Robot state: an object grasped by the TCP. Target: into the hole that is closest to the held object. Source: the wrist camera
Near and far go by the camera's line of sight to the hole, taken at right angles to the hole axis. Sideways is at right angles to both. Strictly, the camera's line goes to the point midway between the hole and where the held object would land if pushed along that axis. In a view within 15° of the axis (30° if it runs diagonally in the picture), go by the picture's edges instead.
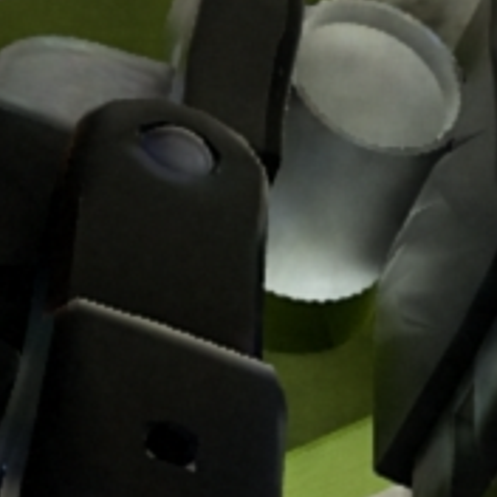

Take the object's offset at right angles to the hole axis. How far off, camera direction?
2.6 mm too close to the camera.
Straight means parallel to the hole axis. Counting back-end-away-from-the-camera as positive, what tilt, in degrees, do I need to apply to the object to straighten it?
4 degrees
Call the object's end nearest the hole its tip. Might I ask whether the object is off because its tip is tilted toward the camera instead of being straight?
No
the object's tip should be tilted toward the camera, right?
yes
